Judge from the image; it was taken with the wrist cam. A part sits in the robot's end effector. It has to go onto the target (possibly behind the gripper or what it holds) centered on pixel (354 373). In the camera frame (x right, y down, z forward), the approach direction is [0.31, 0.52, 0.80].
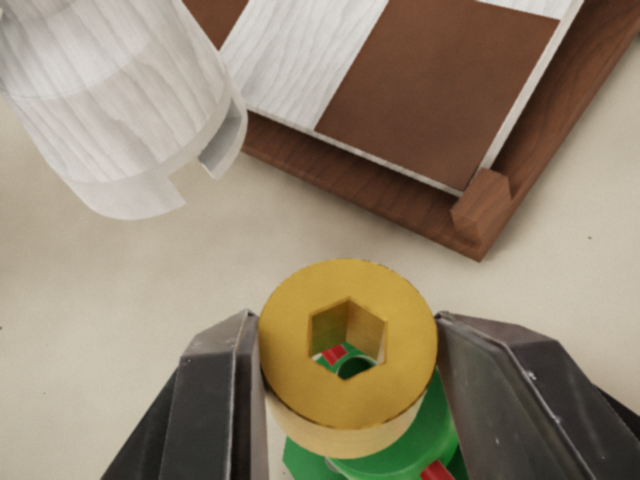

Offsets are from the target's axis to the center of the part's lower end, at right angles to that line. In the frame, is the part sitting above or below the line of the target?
Below

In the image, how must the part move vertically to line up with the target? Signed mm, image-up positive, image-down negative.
+2.8 mm
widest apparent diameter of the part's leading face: 160 px
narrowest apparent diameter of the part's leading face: 153 px
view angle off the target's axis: 26 degrees

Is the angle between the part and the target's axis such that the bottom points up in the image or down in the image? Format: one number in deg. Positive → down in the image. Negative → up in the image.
-3

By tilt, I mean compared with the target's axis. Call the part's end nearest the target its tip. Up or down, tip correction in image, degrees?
Down 3°
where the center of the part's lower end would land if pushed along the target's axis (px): (352, 389)
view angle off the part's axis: 19 degrees
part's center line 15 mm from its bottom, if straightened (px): (314, 340)
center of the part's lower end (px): (343, 377)
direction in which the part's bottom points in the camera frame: [0.00, 0.51, 0.86]
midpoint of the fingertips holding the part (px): (341, 338)

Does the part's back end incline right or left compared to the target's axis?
right

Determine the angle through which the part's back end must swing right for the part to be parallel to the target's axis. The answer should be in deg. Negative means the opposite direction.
-18
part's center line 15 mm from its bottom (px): (346, 342)
